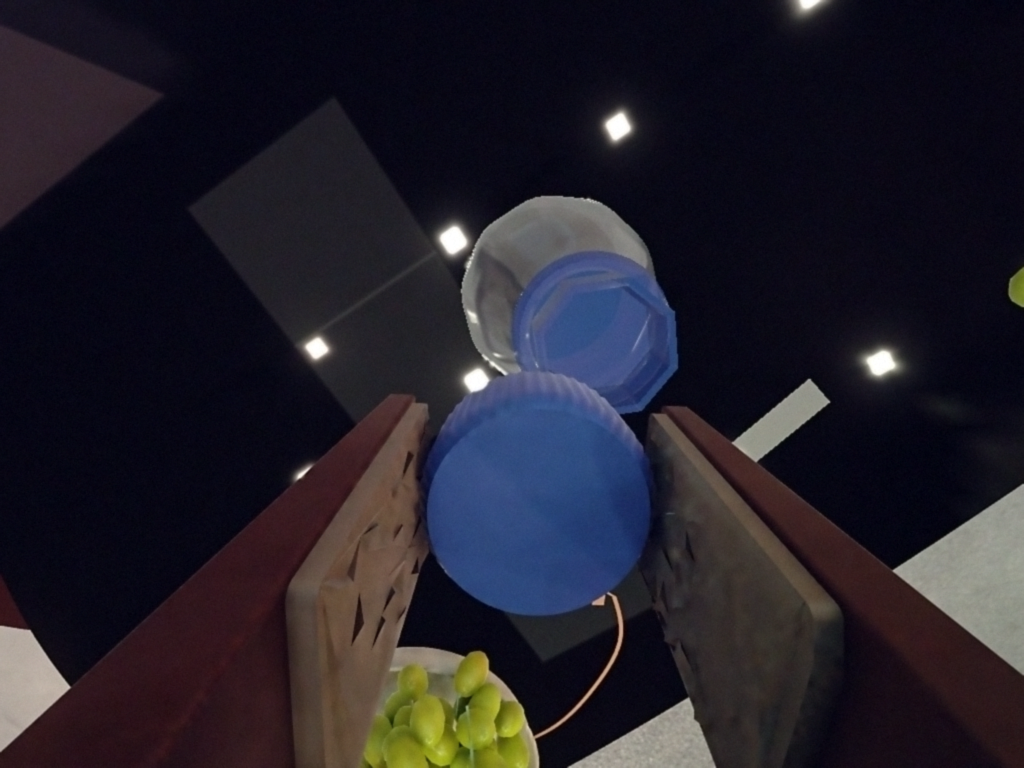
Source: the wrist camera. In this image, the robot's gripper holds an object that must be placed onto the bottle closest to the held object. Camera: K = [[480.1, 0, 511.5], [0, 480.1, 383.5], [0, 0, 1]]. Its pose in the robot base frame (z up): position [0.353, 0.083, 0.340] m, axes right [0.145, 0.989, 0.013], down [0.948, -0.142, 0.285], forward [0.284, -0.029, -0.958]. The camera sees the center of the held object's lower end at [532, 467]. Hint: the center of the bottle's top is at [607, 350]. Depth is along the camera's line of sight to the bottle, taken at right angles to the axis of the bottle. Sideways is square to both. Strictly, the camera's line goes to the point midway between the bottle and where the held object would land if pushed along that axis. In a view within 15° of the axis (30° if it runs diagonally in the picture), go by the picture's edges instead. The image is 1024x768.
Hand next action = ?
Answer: Tilt the object's back end 5° further from the camera, pivoting on its leading end. Move the object 18 mm to the right and 9 mm nearer to the camera. Then slide it straight on.

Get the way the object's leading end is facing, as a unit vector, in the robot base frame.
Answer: [0.08, 0.00, -1.00]

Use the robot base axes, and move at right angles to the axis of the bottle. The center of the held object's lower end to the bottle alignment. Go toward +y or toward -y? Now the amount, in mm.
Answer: 15 mm +y
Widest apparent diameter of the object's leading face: 198 px
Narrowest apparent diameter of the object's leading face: 185 px
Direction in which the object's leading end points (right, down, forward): [0.00, -0.20, 0.98]
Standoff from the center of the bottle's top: 12 mm
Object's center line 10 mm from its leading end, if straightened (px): [537, 501]
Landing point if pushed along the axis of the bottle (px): [529, 437]
